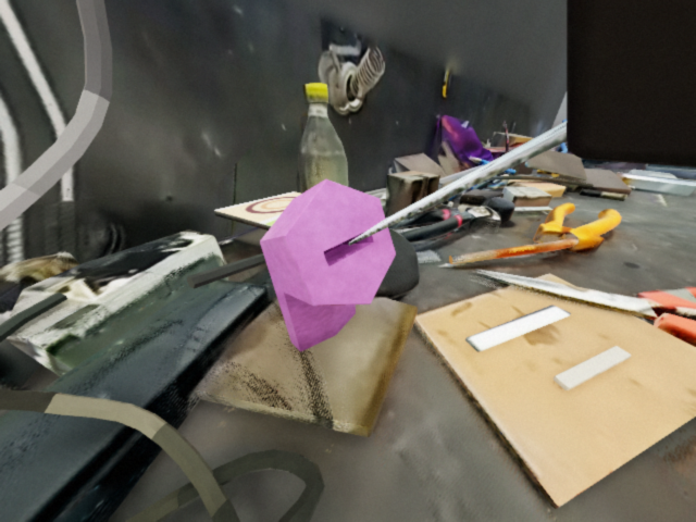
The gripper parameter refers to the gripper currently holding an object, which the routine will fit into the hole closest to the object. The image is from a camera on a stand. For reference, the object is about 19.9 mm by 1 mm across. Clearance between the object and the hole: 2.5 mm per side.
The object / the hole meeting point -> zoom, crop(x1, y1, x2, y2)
crop(310, 10, 670, 370)
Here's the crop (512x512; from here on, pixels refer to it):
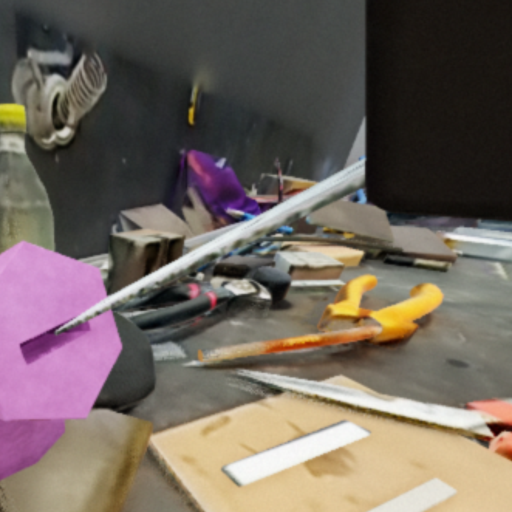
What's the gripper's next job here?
Tilt the object's back end 12.2° down in the image and 3.1° farther from the camera, pivoting on its leading end. Roll it 5.6° clockwise, as seen from its back end. Move the object 0.5 cm down in the image. Then push it straight in.
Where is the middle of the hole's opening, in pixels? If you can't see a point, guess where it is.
(58, 337)
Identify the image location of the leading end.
(81, 316)
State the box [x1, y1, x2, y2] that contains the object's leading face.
[53, 299, 105, 335]
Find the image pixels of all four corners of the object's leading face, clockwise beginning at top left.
(53, 332), (103, 299), (105, 302), (55, 335)
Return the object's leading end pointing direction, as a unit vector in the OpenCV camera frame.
[-0.50, 0.18, 0.85]
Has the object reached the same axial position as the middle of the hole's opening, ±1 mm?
No
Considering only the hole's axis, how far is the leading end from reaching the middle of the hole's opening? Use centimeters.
1.1 cm
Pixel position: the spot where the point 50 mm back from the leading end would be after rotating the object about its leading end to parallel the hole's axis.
(370, 276)
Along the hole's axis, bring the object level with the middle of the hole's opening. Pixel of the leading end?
(56, 319)
